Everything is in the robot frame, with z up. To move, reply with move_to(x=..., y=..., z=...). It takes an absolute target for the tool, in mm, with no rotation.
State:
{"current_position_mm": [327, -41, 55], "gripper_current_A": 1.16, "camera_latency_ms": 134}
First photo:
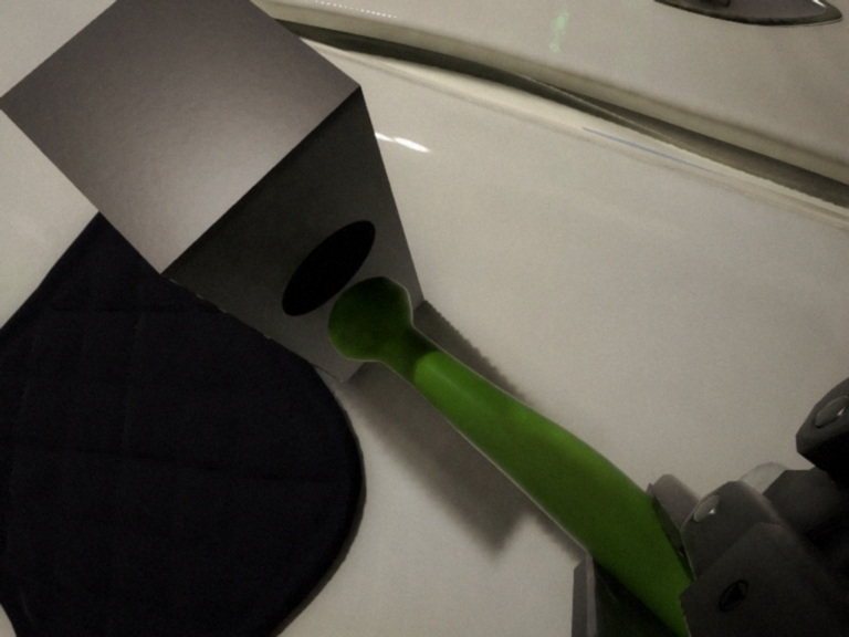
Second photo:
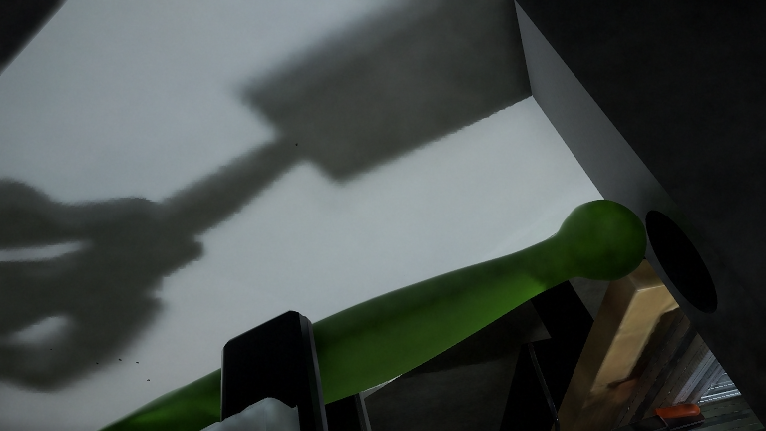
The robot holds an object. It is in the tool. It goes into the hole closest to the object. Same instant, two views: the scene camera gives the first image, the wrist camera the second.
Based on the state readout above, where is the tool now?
[327, -41, 55]
